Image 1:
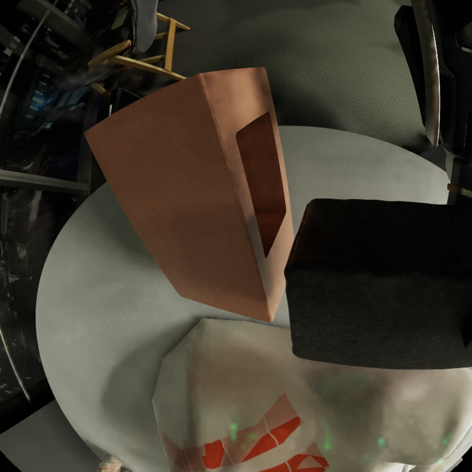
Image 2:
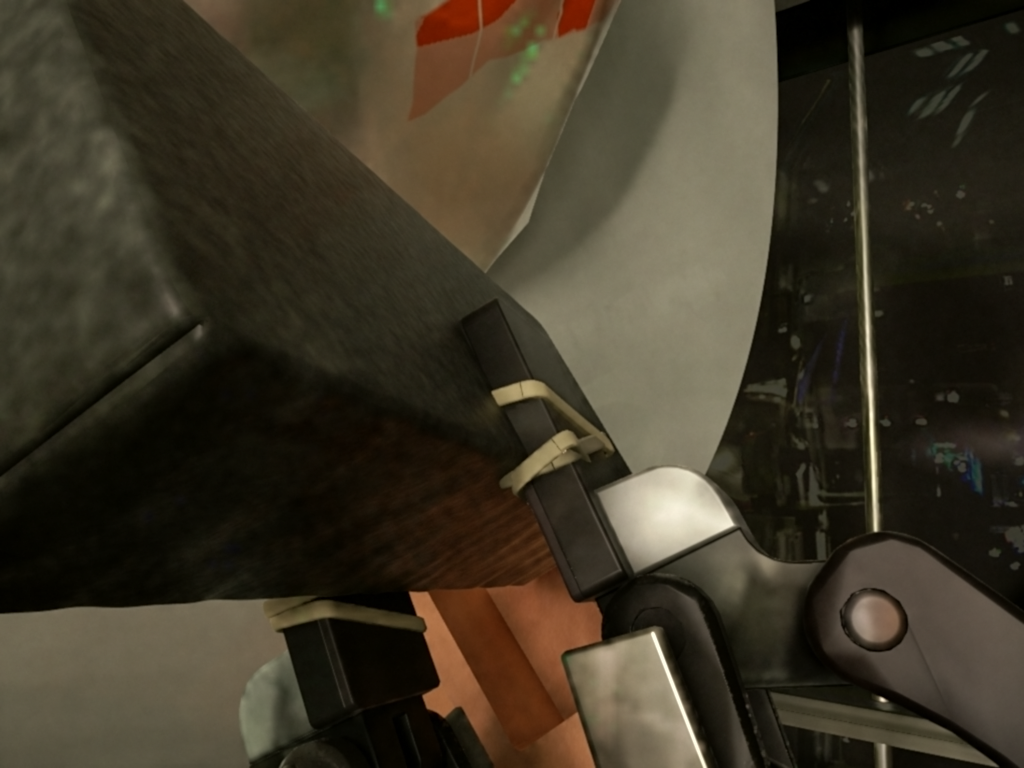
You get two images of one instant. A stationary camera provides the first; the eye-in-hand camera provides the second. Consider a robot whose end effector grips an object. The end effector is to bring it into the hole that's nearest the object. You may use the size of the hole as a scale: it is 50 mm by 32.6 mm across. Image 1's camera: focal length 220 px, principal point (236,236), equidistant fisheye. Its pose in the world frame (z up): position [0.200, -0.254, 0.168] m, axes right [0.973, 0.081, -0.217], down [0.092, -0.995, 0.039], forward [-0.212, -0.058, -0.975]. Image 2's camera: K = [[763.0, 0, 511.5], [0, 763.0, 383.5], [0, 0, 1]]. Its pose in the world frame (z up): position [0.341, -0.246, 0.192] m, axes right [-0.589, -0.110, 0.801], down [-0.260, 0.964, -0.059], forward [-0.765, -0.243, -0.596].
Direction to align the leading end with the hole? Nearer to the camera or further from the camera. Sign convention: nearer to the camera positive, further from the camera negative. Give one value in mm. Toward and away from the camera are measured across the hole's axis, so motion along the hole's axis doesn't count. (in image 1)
-6
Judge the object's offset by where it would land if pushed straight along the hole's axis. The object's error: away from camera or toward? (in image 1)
Toward the camera.
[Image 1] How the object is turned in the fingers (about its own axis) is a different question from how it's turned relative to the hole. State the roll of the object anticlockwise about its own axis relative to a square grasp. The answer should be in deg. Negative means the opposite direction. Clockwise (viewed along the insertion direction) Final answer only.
4
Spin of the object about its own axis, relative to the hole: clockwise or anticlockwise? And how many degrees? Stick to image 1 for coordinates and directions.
Clockwise, 6 degrees
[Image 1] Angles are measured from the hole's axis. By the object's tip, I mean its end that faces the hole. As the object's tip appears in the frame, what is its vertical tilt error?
Tip tilted down
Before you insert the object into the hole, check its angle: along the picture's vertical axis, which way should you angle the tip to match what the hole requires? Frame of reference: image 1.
Up
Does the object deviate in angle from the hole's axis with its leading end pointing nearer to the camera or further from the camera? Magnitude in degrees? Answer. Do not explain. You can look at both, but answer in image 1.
0 degrees
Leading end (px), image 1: (299,284)
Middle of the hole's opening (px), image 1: (268,183)
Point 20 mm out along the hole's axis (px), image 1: (321,185)
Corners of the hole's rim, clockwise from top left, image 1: (234,133), (269,110), (286,212), (265,260)
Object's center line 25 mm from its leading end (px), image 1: (374,292)
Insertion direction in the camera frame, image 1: [-0.88, -0.10, 0.47]
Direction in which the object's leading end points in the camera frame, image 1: [-0.88, -0.05, 0.47]
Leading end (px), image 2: (535,450)
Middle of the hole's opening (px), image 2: (515,611)
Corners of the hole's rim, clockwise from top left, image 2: (410,561), (514,481), (637,669), (517,754)
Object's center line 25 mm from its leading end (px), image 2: (490,431)
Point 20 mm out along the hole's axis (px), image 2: (481,611)
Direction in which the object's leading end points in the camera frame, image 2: [0.36, 0.22, 0.91]
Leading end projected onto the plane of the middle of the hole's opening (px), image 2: (558,463)
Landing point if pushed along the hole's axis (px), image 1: (254,276)
